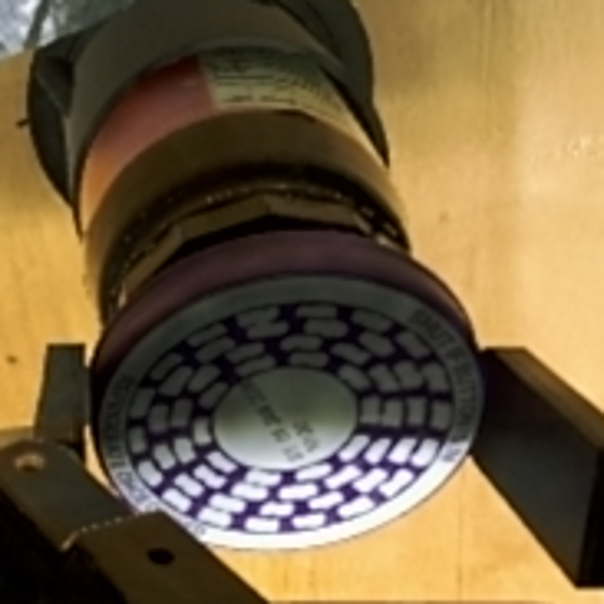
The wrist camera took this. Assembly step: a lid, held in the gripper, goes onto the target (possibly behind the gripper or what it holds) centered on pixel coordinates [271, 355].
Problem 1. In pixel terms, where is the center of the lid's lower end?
(277, 390)
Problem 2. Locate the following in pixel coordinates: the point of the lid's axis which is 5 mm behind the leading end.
(282, 410)
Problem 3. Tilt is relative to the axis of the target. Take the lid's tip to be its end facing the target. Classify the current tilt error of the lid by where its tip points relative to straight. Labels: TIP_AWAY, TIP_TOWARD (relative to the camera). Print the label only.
TIP_TOWARD
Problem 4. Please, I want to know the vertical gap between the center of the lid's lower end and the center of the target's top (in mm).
14.5
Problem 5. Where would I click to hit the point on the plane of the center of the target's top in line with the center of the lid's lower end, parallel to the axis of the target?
(263, 342)
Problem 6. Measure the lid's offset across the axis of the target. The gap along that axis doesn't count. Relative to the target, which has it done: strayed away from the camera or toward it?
toward
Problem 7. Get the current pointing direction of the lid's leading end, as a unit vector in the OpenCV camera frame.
[0.01, -0.57, 0.82]
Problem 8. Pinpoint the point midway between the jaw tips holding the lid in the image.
(271, 377)
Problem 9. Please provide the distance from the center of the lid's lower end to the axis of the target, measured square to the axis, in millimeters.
3.4
